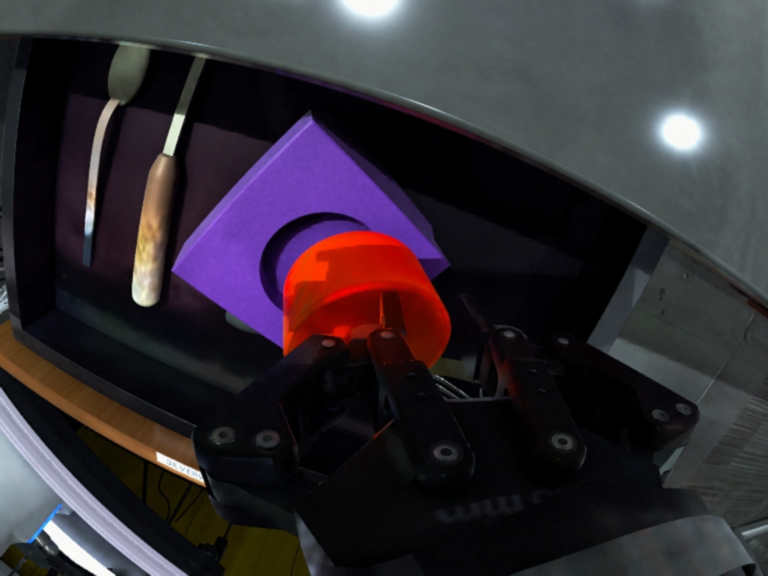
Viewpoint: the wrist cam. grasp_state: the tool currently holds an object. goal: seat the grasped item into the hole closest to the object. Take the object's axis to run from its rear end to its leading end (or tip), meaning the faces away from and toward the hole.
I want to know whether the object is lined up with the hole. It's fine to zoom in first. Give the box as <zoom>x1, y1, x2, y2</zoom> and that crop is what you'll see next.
<zoom>170, 110, 470, 410</zoom>
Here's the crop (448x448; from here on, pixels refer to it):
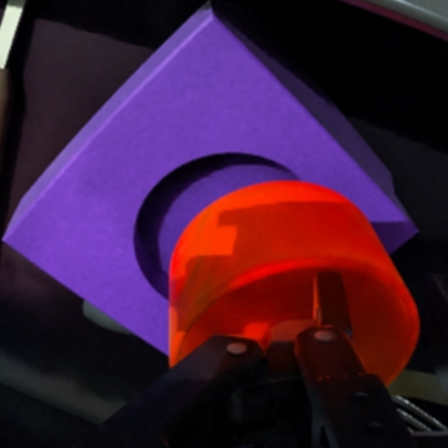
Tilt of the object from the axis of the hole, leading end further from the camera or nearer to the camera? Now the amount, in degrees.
7.0° nearer
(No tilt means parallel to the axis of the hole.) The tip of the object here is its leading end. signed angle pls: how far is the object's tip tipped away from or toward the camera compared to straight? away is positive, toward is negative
-7.0°
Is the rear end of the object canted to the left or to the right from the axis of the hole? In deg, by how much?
1.2° right
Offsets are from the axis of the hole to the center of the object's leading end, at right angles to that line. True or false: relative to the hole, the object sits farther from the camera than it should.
False
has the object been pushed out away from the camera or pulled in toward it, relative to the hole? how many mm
pulled in toward the camera, 5.1 mm
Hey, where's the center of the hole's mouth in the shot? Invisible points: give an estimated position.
(229, 241)
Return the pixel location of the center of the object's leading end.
(273, 265)
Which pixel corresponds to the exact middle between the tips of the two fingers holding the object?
(380, 302)
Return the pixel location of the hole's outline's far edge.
(244, 315)
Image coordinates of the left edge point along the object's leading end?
(173, 285)
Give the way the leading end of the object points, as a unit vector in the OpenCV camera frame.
[-0.23, -0.65, 0.73]
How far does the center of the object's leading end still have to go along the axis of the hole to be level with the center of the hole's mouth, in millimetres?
24.4 mm
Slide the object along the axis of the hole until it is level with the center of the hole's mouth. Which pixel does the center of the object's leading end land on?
(263, 221)
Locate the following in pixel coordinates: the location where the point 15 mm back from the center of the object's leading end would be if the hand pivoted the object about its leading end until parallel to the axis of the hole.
(281, 297)
